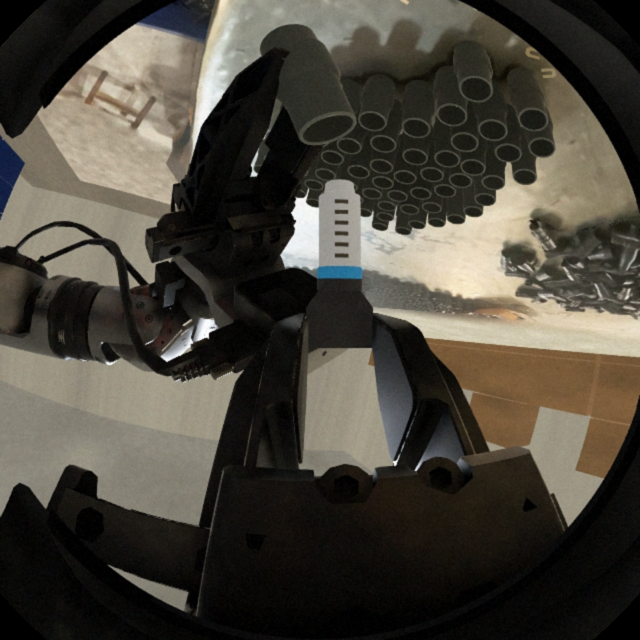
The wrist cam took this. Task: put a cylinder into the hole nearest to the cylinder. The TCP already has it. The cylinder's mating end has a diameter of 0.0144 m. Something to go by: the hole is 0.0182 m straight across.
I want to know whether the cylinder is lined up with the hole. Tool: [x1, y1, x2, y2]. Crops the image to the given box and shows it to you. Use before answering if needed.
[190, 110, 440, 360]
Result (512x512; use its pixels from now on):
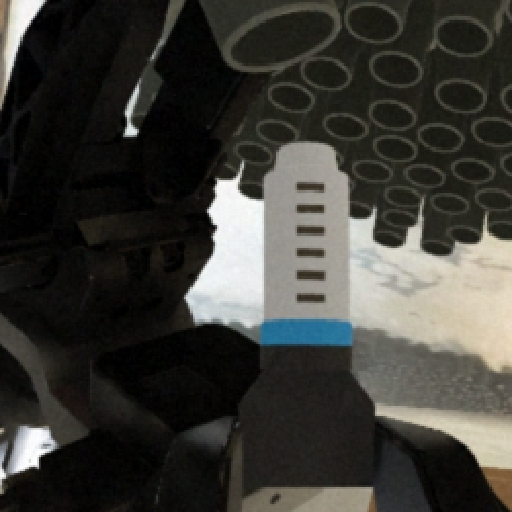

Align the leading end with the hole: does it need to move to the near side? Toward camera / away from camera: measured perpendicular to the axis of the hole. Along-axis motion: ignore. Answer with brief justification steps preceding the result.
Leading end at (306, 151), hole at (283, 41)
Gap along the axis ≈ 18.1 mm
Pushed straight in, it lands at (271, 67)
Its miss has a component of 19.4 px to the far side
Scale that way ≈ 2.53 px/mm
Offset = 19.4 / 2.53 = 7.7 mm
Answer: Yes

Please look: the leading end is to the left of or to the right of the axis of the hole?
Left
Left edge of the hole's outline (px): (232, 61)
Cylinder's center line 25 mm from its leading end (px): (307, 292)
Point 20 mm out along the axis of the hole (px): (325, 141)
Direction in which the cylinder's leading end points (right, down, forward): [0.00, -0.99, -0.13]
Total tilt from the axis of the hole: 19°
